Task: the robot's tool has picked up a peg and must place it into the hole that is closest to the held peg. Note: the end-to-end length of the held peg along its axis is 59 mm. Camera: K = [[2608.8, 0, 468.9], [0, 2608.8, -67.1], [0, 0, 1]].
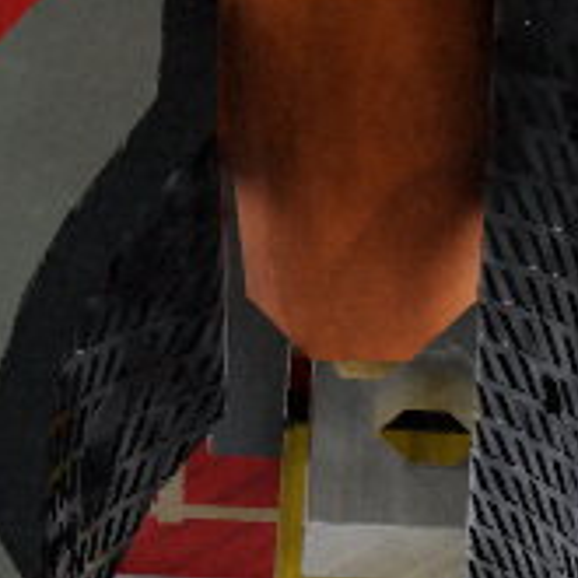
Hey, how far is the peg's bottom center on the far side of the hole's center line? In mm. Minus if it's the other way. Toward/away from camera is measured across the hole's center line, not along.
-3

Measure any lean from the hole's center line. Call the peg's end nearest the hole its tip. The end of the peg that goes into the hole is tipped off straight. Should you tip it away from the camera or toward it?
toward

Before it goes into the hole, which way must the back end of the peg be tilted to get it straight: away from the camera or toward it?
The back end must be tilted 13° away from the camera.

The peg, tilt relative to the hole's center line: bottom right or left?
Right

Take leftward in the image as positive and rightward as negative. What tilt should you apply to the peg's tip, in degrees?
2°
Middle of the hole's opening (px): [433, 407]
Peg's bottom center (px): [365, 356]
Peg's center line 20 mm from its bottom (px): [362, 225]
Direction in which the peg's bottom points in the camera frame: [-0.03, 0.51, 0.86]
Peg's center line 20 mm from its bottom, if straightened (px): [386, 160]
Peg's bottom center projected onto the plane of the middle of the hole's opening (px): [356, 432]
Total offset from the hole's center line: 5 mm
